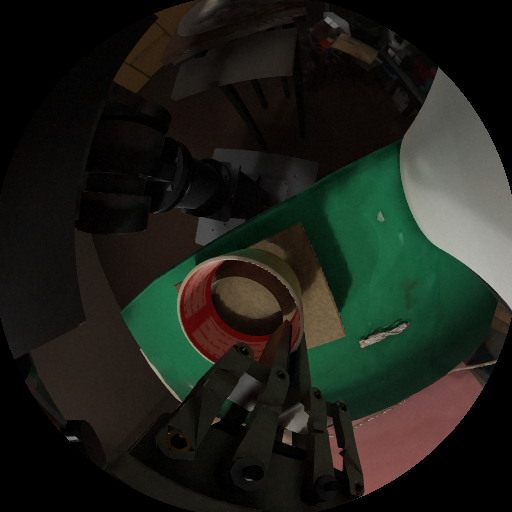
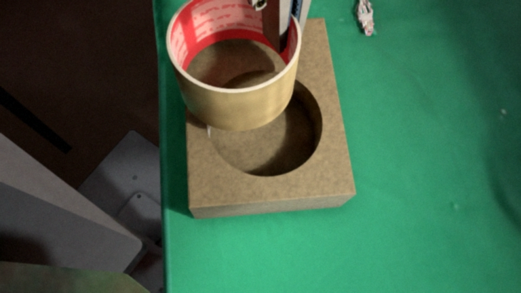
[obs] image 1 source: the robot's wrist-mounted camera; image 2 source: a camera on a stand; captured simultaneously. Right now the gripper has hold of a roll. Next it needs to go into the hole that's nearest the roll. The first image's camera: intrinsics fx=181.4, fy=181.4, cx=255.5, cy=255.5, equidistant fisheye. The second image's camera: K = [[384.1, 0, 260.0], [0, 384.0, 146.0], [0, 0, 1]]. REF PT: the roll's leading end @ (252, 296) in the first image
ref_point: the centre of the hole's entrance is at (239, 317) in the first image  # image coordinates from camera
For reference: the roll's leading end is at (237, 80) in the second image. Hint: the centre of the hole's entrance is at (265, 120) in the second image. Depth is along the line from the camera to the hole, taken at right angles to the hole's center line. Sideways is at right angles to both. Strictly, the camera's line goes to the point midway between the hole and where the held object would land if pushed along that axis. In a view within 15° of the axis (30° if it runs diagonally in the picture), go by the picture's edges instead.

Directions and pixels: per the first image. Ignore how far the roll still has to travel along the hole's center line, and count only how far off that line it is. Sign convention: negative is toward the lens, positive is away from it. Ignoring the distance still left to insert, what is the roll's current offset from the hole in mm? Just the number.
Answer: -32.9
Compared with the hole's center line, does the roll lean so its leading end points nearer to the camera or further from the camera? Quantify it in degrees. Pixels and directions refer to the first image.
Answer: Further, 5 degrees
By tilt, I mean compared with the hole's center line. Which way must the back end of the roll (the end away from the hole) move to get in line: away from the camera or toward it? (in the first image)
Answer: Away from the camera
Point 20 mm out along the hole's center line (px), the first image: (232, 328)
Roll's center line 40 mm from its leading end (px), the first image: (238, 317)
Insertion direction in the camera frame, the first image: [0.26, -0.18, 0.95]
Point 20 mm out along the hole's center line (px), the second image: (267, 108)
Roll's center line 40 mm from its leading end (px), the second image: (234, 44)
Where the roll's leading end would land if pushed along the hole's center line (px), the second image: (237, 88)
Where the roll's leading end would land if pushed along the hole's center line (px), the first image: (255, 292)
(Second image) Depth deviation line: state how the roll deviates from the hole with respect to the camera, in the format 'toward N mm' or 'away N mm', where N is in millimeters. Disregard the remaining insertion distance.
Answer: away 24.5 mm
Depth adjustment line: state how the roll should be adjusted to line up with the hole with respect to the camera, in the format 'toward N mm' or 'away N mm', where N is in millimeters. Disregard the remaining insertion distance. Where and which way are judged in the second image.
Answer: toward 24.5 mm
